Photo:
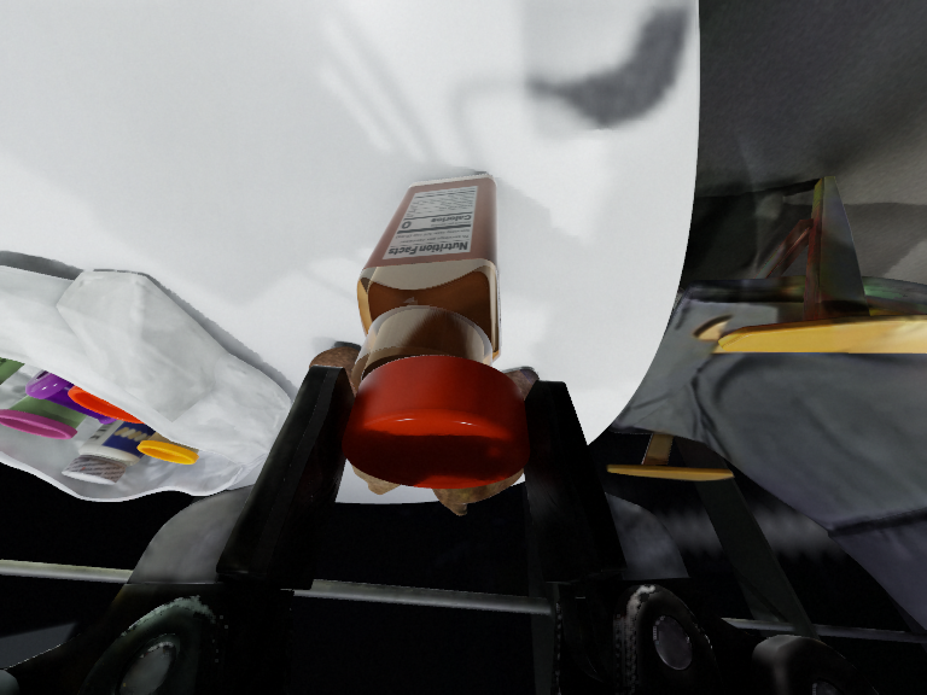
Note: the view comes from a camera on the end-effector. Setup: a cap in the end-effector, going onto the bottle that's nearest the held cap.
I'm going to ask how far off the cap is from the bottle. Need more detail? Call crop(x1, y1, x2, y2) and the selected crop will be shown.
crop(350, 250, 660, 560)
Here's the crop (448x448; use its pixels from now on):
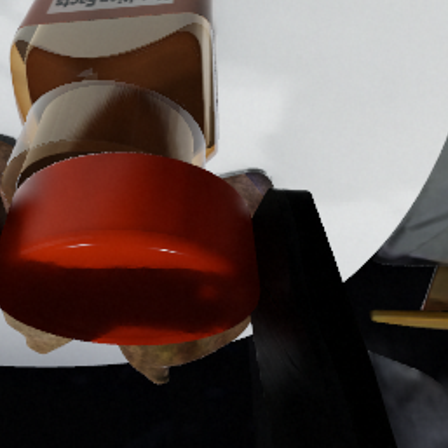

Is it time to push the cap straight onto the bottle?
Not yet. Tilt the cap's tail end 3.1 deg left, pivoting on its leading end. Move the cap 5.9 mm left and 1.2 mm closer to the camera. Then guide it straight on.
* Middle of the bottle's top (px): x=104, y=206
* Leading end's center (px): x=132, y=227
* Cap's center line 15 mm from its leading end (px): x=127, y=308
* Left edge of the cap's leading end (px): x=11, y=216
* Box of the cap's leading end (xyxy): [11, 150, 250, 276]
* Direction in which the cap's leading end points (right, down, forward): [0.01, -0.74, 0.67]
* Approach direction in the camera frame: [0.07, -0.75, 0.66]
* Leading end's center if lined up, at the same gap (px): x=101, y=219
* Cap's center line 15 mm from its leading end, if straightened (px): x=122, y=308
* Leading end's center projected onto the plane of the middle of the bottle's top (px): x=134, y=214
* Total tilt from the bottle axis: 3.4 deg
